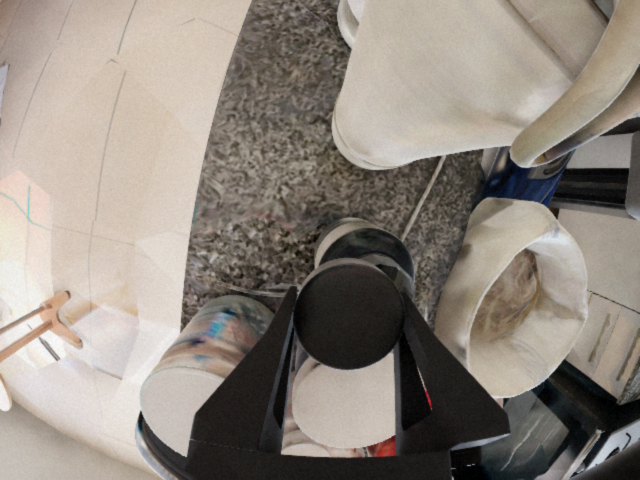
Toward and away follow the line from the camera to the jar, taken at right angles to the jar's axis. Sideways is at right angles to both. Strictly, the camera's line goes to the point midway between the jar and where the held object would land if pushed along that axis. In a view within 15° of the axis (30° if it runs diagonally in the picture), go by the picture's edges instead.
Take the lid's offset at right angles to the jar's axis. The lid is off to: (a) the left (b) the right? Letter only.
a
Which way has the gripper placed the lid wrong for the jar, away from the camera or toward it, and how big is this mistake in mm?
Toward the camera, 11.8 mm.
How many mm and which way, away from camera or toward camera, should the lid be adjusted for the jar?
11.8 mm away from the camera.
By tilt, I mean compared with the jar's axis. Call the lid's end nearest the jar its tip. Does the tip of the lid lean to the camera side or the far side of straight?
It leans to the far side, by 6°.
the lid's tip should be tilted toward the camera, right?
yes
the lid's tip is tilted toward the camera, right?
no
